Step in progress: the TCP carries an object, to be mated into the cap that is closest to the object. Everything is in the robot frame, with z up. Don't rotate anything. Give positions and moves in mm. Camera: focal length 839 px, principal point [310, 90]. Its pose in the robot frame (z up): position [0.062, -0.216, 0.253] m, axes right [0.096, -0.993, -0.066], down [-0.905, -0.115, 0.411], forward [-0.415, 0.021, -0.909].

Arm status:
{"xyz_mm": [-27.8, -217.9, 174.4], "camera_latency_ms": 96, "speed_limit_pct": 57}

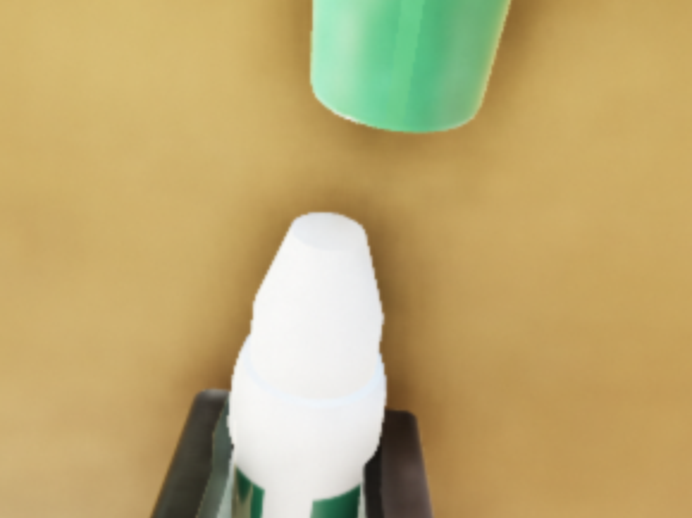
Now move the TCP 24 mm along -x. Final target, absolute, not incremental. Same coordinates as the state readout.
[-51.8, -217.9, 174.4]

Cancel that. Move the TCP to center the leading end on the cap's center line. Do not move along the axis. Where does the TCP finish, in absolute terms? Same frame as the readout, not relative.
[-27.8, -222.5, 176.9]
